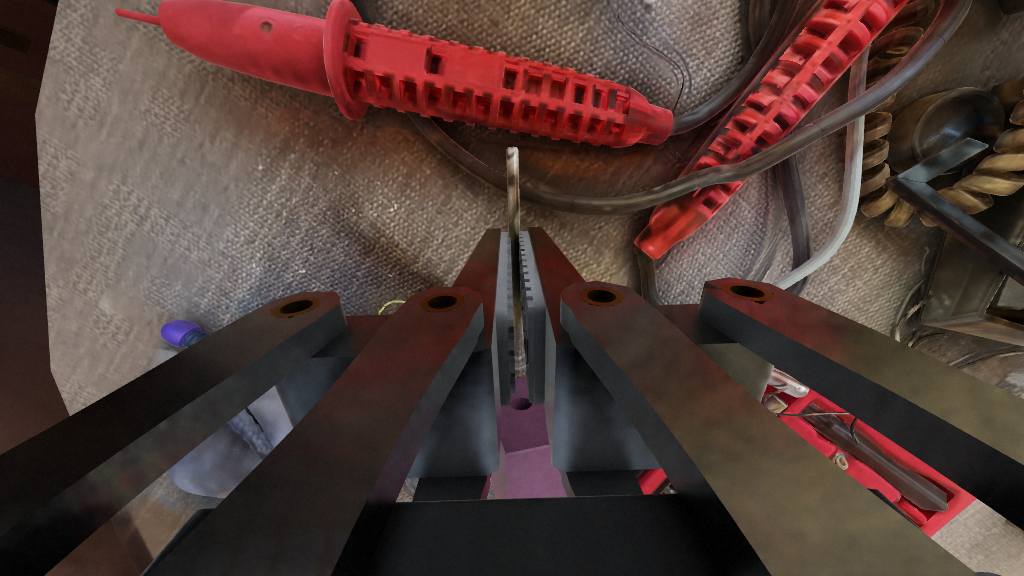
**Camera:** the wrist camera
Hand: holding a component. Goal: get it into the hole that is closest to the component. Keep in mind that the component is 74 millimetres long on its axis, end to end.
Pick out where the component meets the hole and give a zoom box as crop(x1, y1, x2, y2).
crop(420, 240, 670, 490)
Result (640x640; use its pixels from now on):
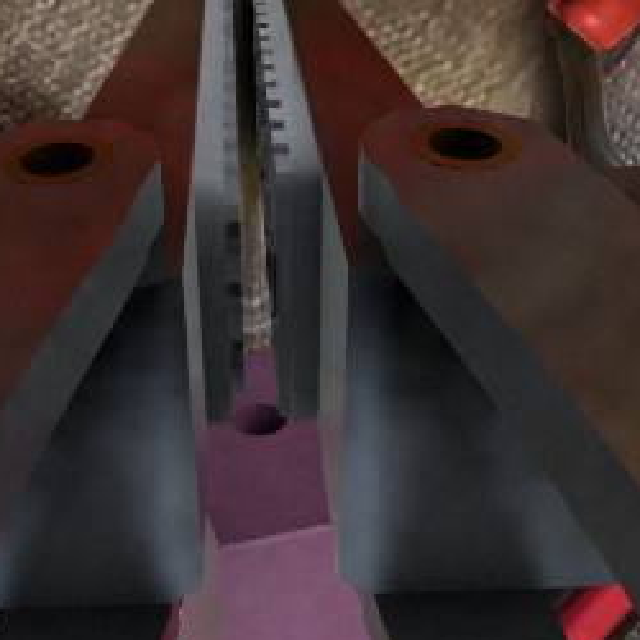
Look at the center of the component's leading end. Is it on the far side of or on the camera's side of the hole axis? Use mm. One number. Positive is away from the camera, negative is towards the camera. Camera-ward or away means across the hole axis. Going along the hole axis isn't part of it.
-8.2
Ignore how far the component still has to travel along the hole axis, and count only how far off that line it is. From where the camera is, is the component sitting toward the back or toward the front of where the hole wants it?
front
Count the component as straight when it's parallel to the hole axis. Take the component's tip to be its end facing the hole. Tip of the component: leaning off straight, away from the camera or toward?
Away
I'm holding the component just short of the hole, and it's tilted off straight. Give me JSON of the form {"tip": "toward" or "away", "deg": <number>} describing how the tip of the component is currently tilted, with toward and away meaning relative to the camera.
{"tip": "away", "deg": 2}
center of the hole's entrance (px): (258, 419)
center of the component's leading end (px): (251, 325)
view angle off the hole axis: 56°
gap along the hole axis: 20.4 mm
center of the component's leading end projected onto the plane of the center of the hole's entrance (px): (255, 452)
